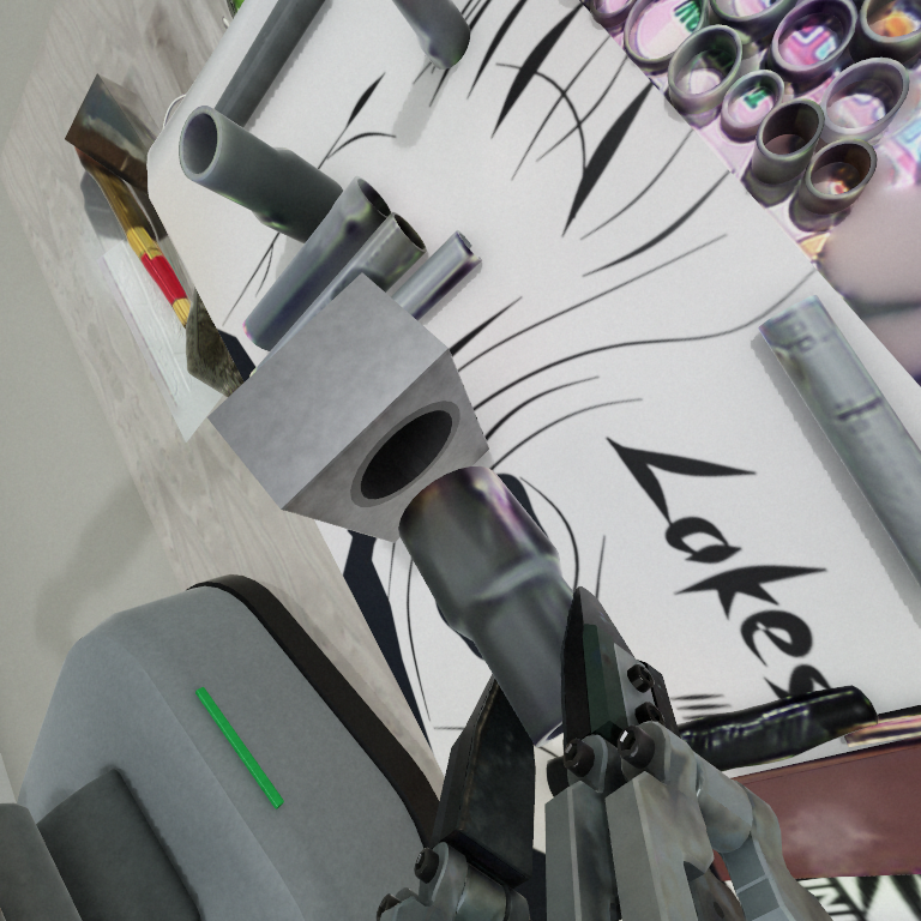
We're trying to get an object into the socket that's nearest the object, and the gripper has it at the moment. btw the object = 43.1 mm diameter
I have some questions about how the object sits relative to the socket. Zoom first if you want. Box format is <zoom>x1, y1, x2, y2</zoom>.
<zoom>250, 320, 690, 760</zoom>
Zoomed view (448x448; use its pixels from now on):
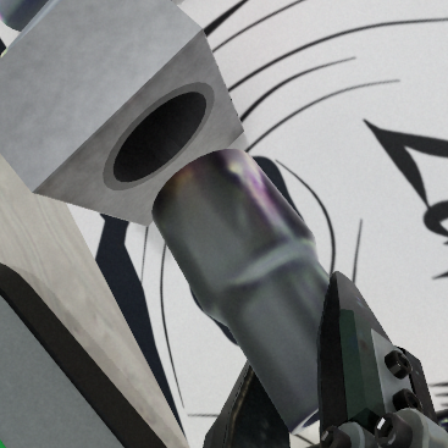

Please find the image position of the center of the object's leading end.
[205, 192]

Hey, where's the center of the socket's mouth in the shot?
[162, 138]

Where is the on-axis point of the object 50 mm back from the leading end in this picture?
[283, 308]

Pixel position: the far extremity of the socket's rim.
[176, 154]

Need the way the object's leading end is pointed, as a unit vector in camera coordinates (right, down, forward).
[-0.49, -0.65, 0.58]

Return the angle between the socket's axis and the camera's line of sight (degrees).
67 degrees

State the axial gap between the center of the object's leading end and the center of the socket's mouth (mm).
28 mm

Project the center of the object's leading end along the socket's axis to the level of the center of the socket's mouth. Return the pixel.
[157, 142]

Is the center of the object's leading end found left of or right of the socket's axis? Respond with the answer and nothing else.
Left

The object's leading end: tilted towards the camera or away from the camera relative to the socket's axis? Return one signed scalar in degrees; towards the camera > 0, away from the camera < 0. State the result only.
-17

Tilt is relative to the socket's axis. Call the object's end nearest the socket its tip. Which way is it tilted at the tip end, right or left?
right

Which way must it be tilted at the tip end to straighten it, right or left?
left
